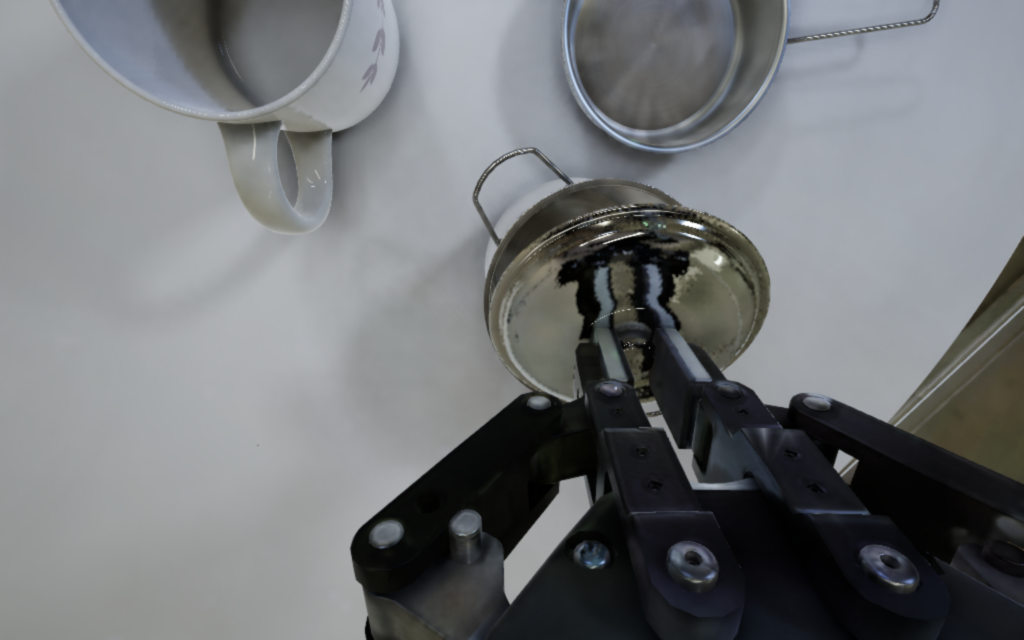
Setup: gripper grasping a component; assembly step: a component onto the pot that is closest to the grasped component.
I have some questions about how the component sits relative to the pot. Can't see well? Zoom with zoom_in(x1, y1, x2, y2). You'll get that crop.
zoom_in(430, 100, 870, 540)
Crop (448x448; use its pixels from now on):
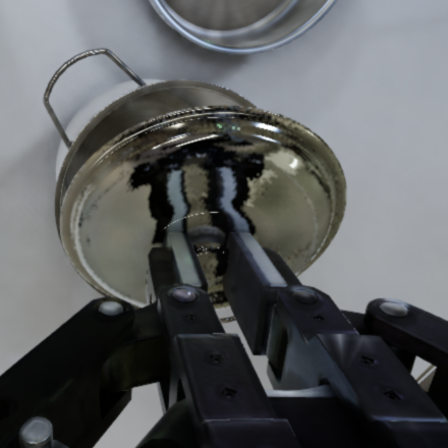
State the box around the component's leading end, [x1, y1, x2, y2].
[59, 105, 346, 310]
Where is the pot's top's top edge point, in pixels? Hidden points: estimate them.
x=183, y=78
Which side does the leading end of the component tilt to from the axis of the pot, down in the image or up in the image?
Up
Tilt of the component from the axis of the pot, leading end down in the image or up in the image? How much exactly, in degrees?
Up, 26°
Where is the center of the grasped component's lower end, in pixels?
x=198, y=227
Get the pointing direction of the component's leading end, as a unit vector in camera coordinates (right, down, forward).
[0.01, -0.69, 0.72]
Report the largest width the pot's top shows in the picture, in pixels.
246 px
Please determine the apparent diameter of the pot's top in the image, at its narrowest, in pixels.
224 px
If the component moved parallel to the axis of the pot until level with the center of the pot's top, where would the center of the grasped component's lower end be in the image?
x=178, y=205
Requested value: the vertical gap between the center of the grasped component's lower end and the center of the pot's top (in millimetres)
26.7 mm
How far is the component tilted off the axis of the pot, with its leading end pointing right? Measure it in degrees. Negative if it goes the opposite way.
5
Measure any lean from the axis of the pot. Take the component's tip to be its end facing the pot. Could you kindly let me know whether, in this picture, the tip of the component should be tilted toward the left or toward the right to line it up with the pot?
The tip should be tilted toward the left.
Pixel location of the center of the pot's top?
x=175, y=205
